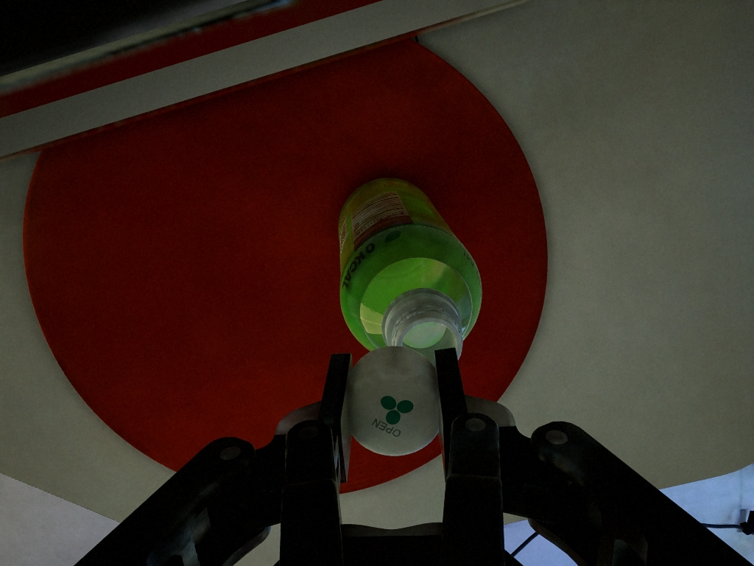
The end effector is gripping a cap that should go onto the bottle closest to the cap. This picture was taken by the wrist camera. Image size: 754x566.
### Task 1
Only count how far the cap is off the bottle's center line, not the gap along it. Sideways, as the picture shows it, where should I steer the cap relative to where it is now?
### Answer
Further right

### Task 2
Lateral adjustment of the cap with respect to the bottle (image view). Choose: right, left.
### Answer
Right

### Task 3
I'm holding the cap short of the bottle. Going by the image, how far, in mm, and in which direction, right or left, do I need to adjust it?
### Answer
15.2 mm, right

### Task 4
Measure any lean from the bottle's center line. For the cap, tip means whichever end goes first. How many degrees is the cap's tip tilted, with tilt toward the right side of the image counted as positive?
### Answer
4.6°

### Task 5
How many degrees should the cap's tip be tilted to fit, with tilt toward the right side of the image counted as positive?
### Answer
-4.6°

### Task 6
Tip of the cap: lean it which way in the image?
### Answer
Left
